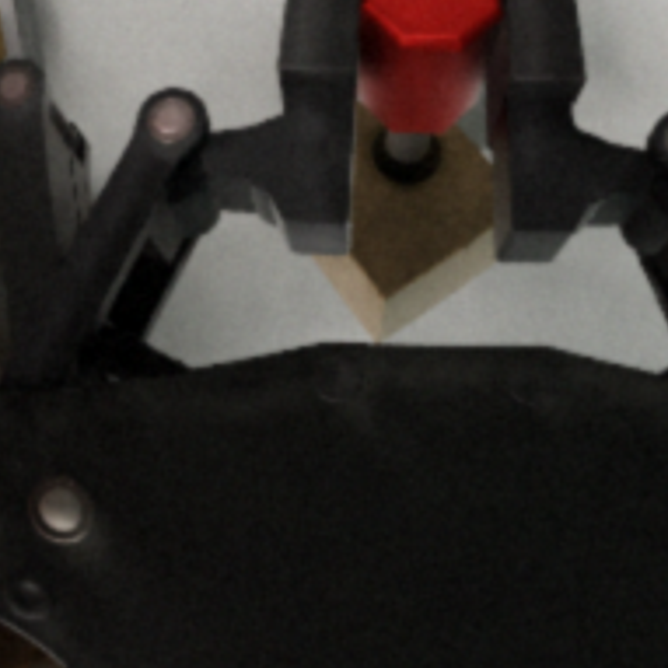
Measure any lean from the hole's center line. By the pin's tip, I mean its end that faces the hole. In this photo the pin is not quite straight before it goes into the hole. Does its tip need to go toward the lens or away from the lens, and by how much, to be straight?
Toward the lens, 9°
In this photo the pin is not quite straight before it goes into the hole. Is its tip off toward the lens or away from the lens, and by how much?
Away from the lens, 9°
